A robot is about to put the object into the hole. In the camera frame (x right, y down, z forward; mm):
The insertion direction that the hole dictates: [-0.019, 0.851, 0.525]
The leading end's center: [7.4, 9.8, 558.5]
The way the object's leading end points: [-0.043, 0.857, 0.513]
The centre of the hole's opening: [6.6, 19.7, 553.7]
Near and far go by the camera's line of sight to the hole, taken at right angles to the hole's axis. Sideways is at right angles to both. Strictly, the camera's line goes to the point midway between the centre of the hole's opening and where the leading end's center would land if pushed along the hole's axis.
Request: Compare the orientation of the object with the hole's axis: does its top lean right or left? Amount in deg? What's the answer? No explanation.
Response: 1° right

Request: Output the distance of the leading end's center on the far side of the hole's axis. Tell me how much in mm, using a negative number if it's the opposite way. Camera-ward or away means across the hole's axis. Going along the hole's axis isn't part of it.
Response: 9

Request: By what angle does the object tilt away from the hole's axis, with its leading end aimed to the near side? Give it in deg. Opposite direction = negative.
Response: 1

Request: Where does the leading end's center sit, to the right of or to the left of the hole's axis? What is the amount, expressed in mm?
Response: 0 mm
